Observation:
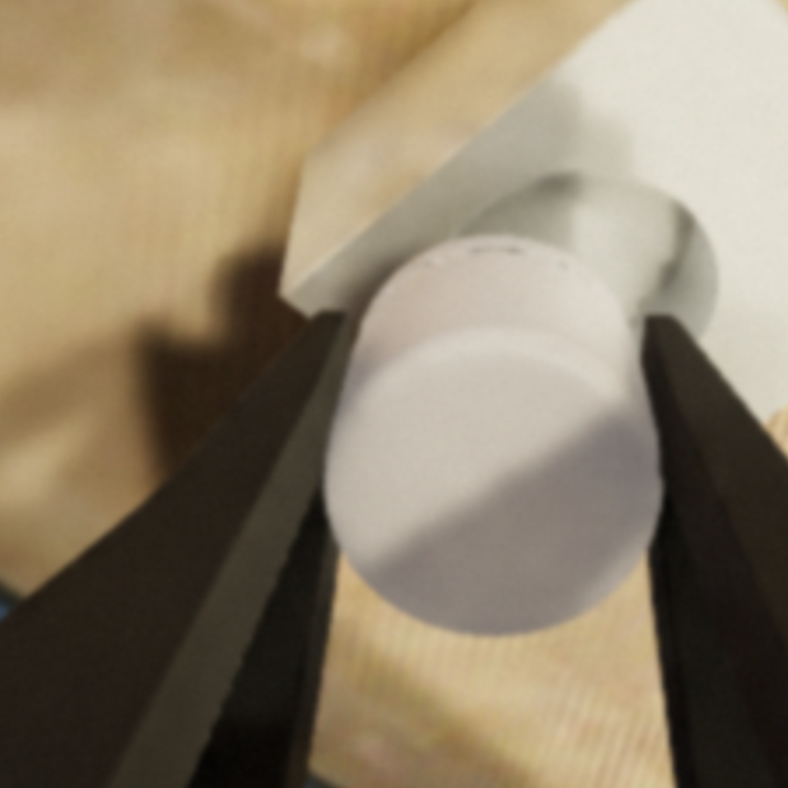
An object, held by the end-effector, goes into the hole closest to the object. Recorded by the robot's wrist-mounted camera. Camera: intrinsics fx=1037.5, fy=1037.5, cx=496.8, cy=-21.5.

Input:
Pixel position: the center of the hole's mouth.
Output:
(574,296)

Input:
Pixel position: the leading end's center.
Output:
(495,365)

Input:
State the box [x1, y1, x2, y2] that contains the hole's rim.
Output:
[429, 170, 718, 409]

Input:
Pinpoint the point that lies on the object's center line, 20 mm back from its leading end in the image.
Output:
(493,483)

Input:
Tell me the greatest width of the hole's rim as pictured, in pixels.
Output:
292 px

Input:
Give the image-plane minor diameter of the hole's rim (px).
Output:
236 px

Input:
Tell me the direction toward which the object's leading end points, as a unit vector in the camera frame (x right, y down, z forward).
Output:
[0.01, -0.17, 0.99]

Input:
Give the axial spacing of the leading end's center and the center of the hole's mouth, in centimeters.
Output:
1.2 cm

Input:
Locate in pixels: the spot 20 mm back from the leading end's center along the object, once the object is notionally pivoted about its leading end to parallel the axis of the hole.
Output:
(509,520)

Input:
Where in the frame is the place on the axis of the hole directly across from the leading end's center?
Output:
(589,366)

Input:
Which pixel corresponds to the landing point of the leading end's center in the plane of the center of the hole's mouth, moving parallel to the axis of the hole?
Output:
(488,295)

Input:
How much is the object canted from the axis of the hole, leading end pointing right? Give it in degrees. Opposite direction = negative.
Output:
2

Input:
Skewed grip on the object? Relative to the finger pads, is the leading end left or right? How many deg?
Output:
Left, 1°

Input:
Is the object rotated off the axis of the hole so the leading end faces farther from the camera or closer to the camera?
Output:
Farther

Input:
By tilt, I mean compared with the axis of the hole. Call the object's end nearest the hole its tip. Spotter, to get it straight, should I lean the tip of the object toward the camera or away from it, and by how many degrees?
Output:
Toward the camera, 12°

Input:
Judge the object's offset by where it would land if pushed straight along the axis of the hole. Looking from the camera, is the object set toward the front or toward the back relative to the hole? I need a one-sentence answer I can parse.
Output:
It is set toward the front.

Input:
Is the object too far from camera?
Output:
No
